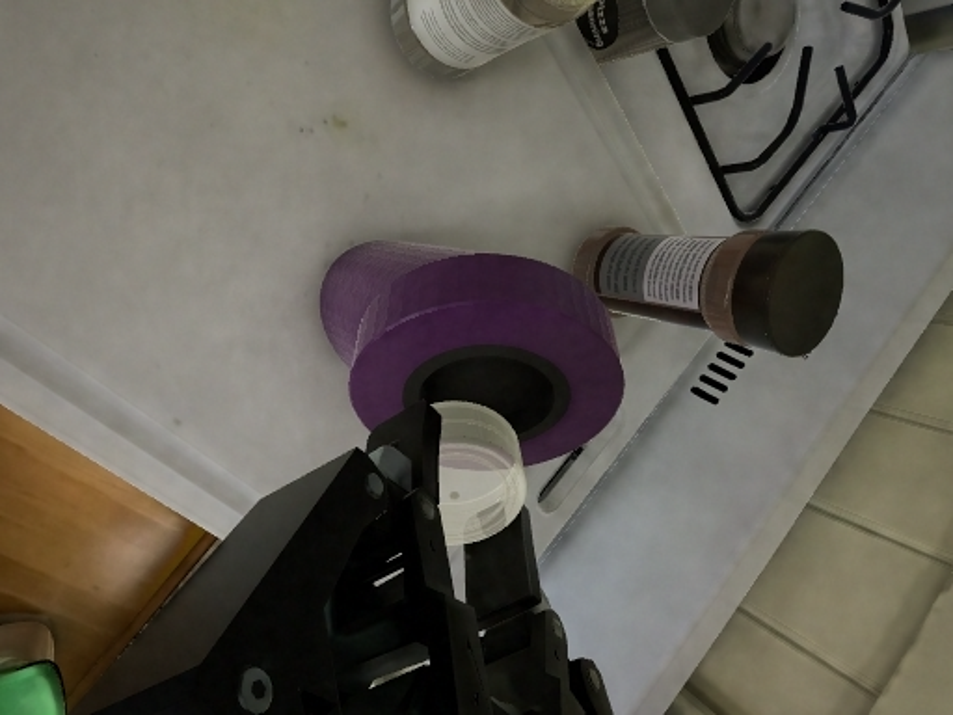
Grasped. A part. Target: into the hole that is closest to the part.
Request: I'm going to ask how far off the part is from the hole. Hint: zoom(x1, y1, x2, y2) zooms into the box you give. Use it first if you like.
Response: zoom(290, 270, 690, 670)
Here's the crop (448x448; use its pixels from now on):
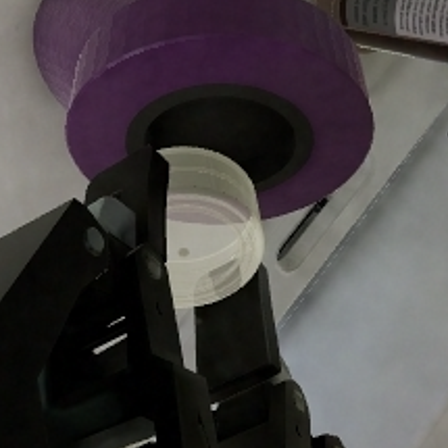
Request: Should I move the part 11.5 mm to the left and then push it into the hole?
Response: Not yet. That move goes the wrong way. Swing the part's tail end 3.7° to the left and 16.6° away from the viewer, pivoting on its leading end. Move the part 11.5 mm to the right. Then push it straight in.
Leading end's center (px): [181, 208]
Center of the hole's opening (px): [219, 147]
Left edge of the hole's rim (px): [143, 146]
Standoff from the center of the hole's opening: 22.7 mm
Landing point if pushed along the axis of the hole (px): [182, 145]
